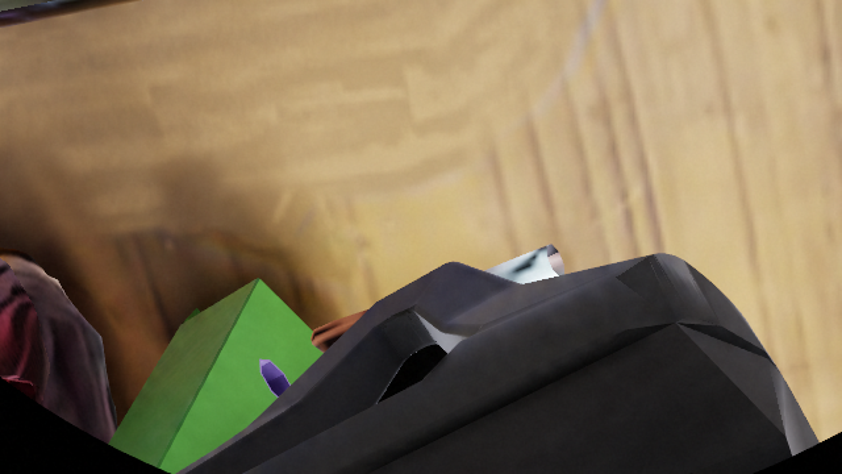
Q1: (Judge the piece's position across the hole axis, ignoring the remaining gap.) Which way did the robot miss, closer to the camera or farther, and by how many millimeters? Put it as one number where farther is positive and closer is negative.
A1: -7.8 mm
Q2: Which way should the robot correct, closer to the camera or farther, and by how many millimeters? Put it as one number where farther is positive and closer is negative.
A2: +7.8 mm
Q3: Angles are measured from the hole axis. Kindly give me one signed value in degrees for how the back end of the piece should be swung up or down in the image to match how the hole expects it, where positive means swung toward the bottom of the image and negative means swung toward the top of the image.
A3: -5°
